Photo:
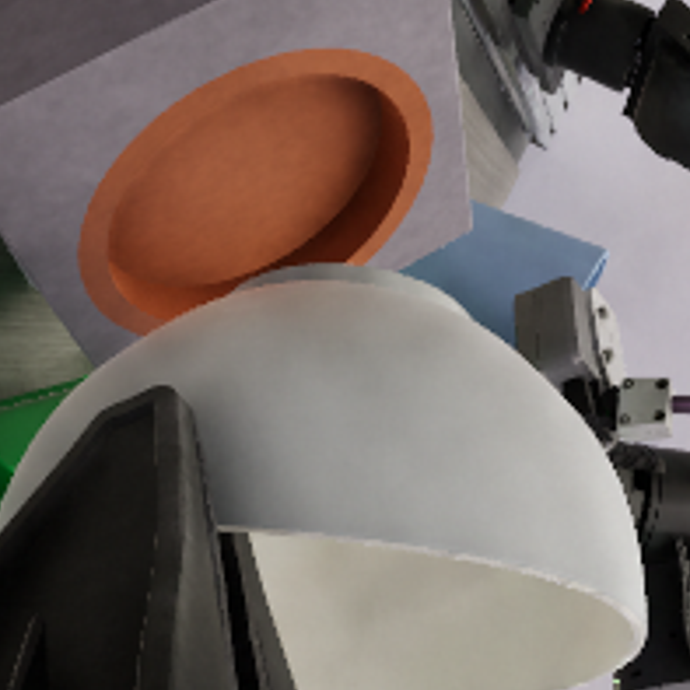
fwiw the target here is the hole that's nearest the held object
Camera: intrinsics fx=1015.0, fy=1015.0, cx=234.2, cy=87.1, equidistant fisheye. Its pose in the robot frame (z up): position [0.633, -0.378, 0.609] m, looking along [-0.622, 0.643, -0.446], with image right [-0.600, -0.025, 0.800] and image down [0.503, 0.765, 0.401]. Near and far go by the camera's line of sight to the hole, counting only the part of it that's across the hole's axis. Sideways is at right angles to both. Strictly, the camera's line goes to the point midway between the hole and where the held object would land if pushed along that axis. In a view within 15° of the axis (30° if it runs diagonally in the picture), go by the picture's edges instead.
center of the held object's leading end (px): [346, 337]
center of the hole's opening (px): [265, 210]
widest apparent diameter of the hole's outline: 334 px
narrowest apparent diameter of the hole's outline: 205 px
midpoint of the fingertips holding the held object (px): [113, 447]
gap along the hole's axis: 40.5 mm
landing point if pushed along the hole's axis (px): [265, 210]
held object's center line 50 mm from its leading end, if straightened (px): [469, 527]

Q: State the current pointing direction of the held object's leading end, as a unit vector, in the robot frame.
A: [-0.88, -0.09, -0.46]

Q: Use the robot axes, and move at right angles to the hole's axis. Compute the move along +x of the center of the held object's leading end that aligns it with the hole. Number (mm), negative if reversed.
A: -0.1

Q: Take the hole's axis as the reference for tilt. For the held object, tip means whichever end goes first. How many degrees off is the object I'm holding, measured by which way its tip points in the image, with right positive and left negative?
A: 33°

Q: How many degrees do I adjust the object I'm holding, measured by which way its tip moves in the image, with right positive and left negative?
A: -33°

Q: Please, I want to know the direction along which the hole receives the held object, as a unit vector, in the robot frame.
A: [-0.49, 0.01, -0.87]

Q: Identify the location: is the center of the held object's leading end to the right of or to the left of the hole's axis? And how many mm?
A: left, 0.1 mm

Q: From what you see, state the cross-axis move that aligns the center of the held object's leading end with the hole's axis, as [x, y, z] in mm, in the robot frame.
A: [-0.1, 0.0, 0.1]
